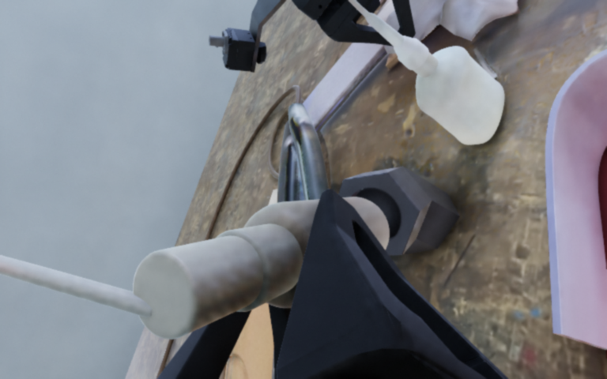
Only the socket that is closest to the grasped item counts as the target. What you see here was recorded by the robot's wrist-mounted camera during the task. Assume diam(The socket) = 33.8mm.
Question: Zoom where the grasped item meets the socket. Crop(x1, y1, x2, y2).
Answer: crop(160, 39, 500, 379)
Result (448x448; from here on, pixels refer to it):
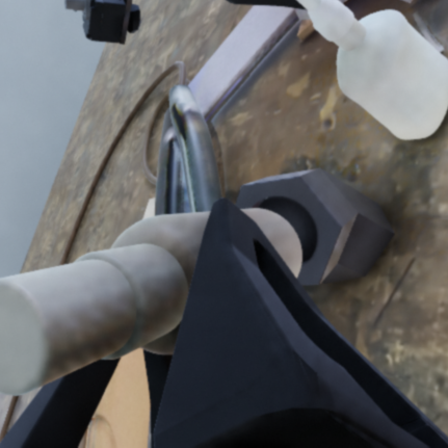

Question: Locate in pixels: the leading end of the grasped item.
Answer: [258, 253]

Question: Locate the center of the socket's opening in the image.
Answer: [278, 234]

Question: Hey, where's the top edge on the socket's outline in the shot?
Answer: [280, 196]

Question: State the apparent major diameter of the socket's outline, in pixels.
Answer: 78 px

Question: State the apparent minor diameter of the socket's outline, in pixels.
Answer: 71 px

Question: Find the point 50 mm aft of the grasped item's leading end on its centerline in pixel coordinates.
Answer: [199, 272]

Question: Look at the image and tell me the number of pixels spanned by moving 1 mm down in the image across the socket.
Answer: 2.2

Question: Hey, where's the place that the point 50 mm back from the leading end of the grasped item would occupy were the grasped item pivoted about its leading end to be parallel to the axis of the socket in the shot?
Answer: [191, 299]

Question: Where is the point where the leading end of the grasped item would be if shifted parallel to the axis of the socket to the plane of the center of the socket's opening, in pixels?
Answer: [291, 230]

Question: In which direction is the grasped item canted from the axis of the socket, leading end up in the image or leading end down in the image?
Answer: down

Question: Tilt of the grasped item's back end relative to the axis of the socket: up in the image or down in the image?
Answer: up

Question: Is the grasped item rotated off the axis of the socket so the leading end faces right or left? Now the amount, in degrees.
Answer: left, 2.5 deg

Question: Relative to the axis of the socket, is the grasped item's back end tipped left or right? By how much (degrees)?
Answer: right, 2.5 deg

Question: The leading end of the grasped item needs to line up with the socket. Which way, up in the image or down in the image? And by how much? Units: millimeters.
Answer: down, 2 mm

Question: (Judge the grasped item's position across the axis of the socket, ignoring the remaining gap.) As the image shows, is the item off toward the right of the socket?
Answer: Yes
